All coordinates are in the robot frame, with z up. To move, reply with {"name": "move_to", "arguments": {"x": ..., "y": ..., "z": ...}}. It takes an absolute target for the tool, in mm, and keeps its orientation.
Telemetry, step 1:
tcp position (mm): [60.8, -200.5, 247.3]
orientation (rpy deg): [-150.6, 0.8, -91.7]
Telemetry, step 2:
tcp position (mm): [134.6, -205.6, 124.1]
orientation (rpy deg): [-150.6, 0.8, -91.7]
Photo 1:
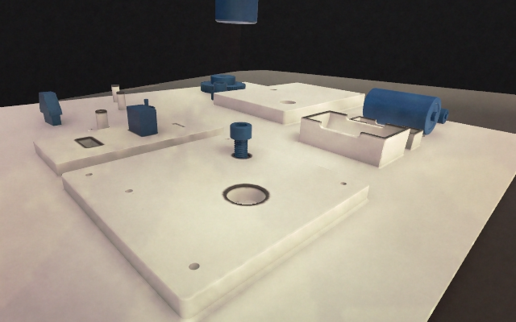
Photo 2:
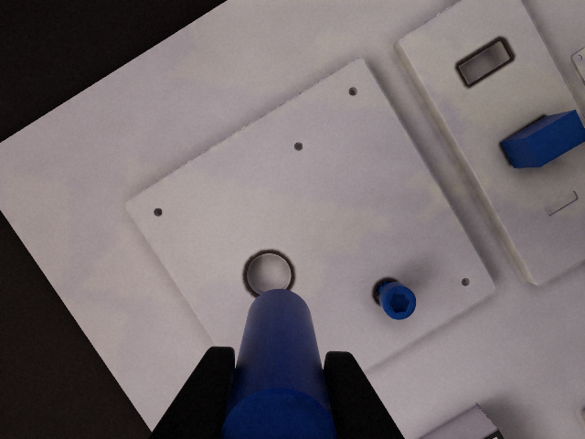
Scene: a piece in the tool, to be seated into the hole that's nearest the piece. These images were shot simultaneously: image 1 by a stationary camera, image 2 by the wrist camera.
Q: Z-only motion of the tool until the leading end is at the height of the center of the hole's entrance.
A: {"name": "move_to", "arguments": {"x": 134.6, "y": -205.6, "z": 52.1}}
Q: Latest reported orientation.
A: [-150.6, 0.8, -91.7]
